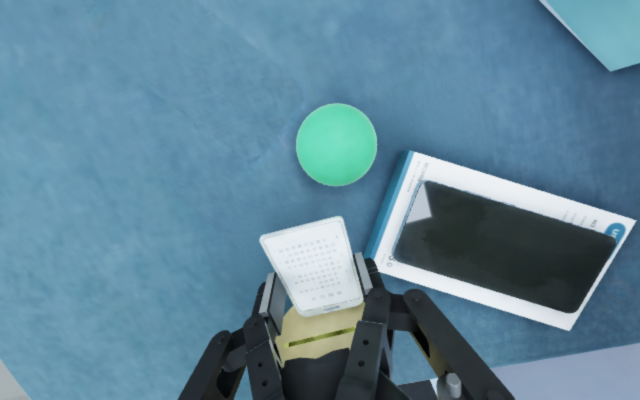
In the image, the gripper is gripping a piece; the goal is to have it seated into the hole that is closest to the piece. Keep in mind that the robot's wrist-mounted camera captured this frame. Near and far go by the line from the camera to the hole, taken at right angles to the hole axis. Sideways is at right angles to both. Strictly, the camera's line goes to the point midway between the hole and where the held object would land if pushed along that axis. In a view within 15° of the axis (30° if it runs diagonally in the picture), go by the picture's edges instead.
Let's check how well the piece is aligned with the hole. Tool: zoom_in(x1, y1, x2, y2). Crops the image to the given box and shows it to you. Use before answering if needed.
zoom_in(220, 160, 410, 350)
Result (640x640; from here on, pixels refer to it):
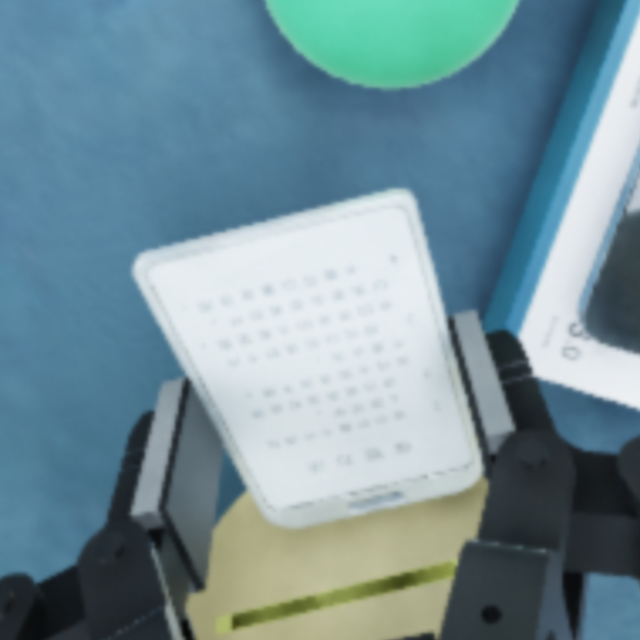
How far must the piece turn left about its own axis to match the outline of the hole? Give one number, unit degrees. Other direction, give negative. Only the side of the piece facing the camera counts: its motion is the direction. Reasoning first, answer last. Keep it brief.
Across its leading end, its midline runs from (290, 525) to (468, 485)
Matched to the hole, that would run from (290, 524) to (468, 486)
So it's rolled about 1° right
Final answer: 1
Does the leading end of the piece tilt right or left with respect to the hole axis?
Left
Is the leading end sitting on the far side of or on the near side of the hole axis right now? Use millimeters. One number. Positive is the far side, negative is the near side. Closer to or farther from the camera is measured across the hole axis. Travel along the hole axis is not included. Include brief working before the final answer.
Leading end at (379, 505), hole at (344, 595)
Gap along the axis ≈ 2.3 mm
Pushed straight in, it lands at (381, 511)
Its miss has a component of 48.6 px to the far side
Scale that way ≈ 3.72 px/mm
Offset = 48.6 / 3.72 = 13.1 mm
Final answer: 13.1
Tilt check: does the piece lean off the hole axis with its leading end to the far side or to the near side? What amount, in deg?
Far side, 3°
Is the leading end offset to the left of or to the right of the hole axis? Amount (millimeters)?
Right, 17.5 mm
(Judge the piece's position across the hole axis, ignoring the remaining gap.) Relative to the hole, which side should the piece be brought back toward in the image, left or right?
Left
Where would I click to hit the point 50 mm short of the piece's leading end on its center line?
(328, 377)
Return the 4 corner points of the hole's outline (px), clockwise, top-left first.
(231, 615), (459, 559), (462, 574), (230, 630)
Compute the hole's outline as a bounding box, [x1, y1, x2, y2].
[230, 559, 462, 630]
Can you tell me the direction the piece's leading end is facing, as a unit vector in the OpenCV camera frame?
[0.25, 0.81, 0.54]
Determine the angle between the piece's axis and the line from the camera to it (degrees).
33°
